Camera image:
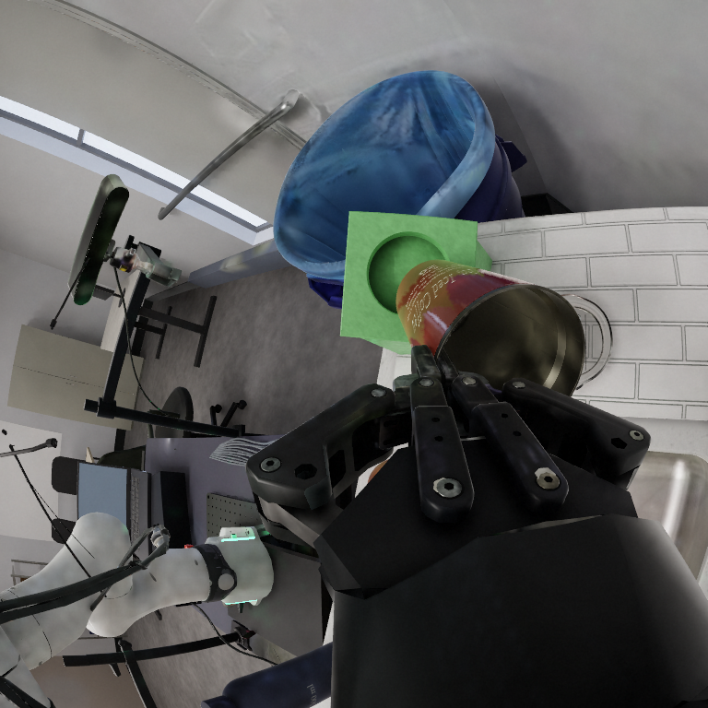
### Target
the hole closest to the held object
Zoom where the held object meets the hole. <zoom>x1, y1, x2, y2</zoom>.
<zoom>310, 180, 530, 400</zoom>
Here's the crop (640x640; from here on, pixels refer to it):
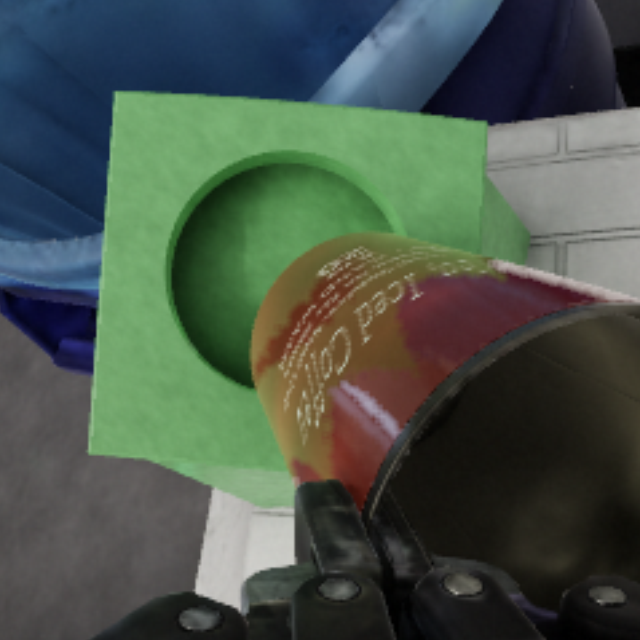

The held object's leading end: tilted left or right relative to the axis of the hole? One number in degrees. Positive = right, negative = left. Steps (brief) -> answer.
Leading end at (365, 348)
50 mm back along its center line: (423, 399)
If it were straight, that would be at (385, 348)
The difference has a component of 40.1 px right
At about 4.05 px/mm, that's 40.1 / 4.05 = 9.9 mm
Its rear end leans asin(9.9 / 50) = 11° that way, so its leading end points left
Final answer: -11

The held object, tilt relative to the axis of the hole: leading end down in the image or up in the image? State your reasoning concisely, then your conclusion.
Leading end at (365, 348)
50 mm back along its center line: (423, 399)
If it were straight, that would be at (385, 348)
The difference has a component of 49.8 px down in the image
At about 4.12 px/mm, that's 49.8 / 4.12 = 12.1 mm
Its rear end leans asin(12.1 / 50) = 14° that way, so its leading end points up in the image
Final answer: Up

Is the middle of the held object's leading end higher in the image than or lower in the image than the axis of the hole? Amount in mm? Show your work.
Leading end at (365, 348), hole at (289, 273)
Gap along the axis ≈ 15.7 mm
Pushed straight in, it lands at (361, 348)
Its miss has a component of 74.1 px down in the image
Scale that way ≈ 3.27 px/mm
Offset = 74.1 / 3.27 = 22.7 mm
Final answer: Lower, 22.7 mm
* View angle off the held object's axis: 22°
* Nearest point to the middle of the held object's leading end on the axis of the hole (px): (290, 269)
